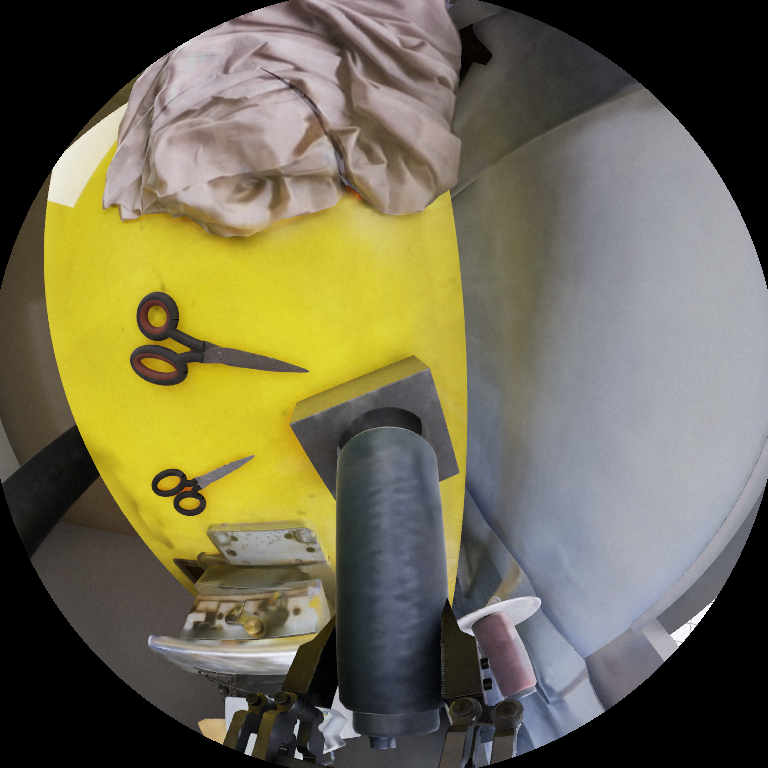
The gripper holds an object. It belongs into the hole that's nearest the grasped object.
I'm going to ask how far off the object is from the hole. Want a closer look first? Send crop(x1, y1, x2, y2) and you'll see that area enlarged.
crop(210, 310, 660, 760)
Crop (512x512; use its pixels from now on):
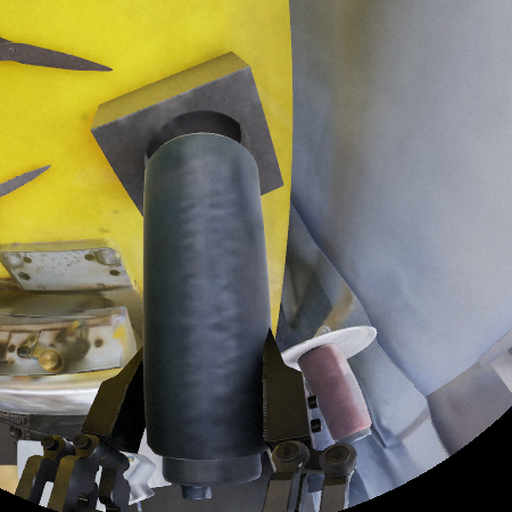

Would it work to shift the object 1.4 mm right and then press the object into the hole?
Not yet. Swing the object's back end 10.5° right and 7.3° to the near side, pivoting on its leading end. Then make that move, and guide it straight in.
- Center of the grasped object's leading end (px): (201, 173)
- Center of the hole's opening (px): (199, 160)
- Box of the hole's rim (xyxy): [144, 110, 251, 202]
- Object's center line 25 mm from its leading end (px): (202, 202)
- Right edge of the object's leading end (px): (254, 163)
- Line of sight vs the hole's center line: 33.8°
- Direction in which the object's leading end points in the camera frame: [-0.01, -0.47, 0.88]
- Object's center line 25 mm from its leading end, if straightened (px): (208, 197)
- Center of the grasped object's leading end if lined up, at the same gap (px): (203, 173)
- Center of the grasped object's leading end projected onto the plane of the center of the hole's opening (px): (197, 161)
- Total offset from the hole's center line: 1.4 mm
